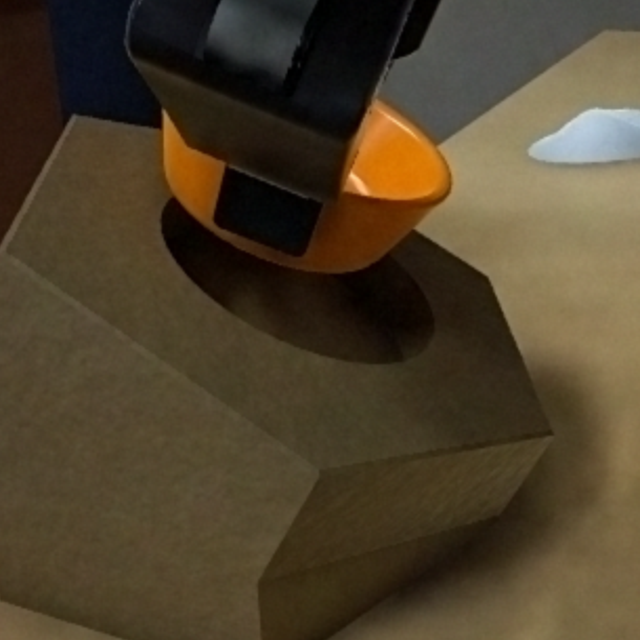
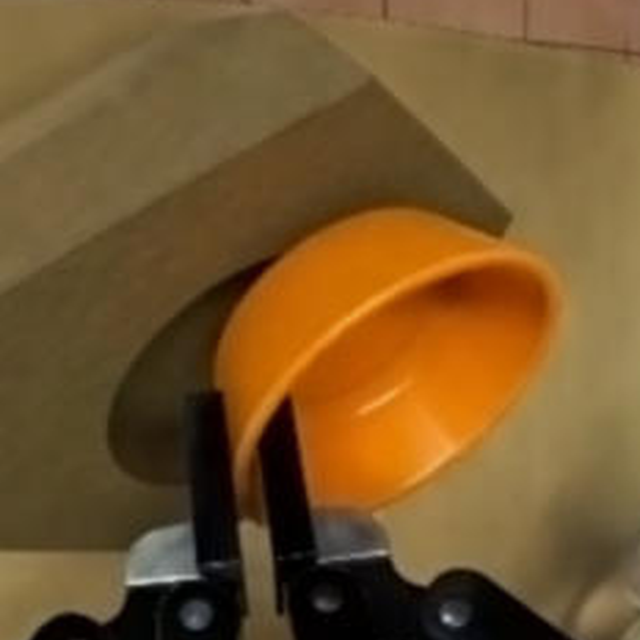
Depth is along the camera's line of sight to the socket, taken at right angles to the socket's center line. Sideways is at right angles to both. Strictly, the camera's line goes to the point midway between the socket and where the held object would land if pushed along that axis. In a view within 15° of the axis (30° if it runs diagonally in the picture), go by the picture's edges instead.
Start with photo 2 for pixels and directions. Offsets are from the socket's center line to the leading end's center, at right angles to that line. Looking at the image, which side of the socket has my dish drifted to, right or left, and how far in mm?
Right, 22 mm

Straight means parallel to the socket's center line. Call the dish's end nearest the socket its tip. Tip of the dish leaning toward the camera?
No

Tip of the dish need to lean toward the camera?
Yes

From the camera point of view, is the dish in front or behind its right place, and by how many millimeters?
In front, 4 mm

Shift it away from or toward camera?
Away

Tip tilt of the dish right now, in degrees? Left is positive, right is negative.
-2°

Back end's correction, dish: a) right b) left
a
